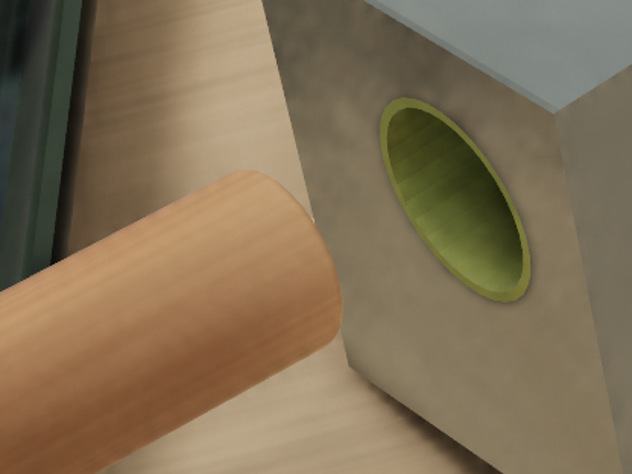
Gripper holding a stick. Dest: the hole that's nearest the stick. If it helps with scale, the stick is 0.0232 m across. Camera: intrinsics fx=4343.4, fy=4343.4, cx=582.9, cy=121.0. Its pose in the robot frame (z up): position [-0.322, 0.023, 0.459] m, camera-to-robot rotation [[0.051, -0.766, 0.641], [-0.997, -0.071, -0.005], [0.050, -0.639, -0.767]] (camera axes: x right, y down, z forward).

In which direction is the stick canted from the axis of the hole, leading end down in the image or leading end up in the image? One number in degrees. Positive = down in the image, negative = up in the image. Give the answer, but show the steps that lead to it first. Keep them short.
Leading end at [286, 255]
30 mm back along its center line: [77, 366]
If it were straight, that would be at [81, 384]
The difference has a component of 17.1 px up in the image
At about 8.75 px/mm, that's 17.1 / 8.75 = 2.0 mm
Its back end leans asin(2.0 / 30) = 4° that way, so its leading end points down in the image
Answer: 4

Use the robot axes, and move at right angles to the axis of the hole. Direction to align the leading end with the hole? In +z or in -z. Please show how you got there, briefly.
Move down in the image ≈ 5.2 mm, along [-0.61, -0.60, -0.52]
Move away from the camera ≈ -1.1 mm, along [0.37, 0.36, -0.86]
z: 5.2 × -0.52 + -1.1 × -0.86 = -1.8 mm
Answer: -z

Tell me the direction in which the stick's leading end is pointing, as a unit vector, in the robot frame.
[0.68, -0.73, -0.09]

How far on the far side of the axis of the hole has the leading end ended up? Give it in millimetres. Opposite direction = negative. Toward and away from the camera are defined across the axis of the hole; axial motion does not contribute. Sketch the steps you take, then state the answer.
Leading end at [286, 255], hole at [454, 200]
Gap along the axis ≈ 21.6 mm
Pushed straight in, it lands at [427, 165]
Its miss has a component of 3.8 px away from the camera
Scale that way ≈ 3.5 px/mm
Offset = 3.8 / 3.5 = 1.1 mm
Answer: 1.1

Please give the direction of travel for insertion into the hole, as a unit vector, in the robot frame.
[0.70, -0.72, 0.00]

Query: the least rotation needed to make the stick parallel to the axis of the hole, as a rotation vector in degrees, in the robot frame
[-4, -3, 1]

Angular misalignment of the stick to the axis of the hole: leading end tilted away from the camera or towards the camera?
Away

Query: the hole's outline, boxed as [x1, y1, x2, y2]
[387, 108, 522, 291]

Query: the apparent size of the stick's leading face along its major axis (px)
197

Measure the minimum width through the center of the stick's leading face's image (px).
86

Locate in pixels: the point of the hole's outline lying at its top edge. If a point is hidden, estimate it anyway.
[397, 111]

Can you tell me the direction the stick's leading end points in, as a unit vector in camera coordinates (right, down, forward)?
[0.76, -0.41, 0.50]

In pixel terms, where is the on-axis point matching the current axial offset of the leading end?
[313, 290]

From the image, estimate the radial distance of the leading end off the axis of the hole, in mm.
5.3

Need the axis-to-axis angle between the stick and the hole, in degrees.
5
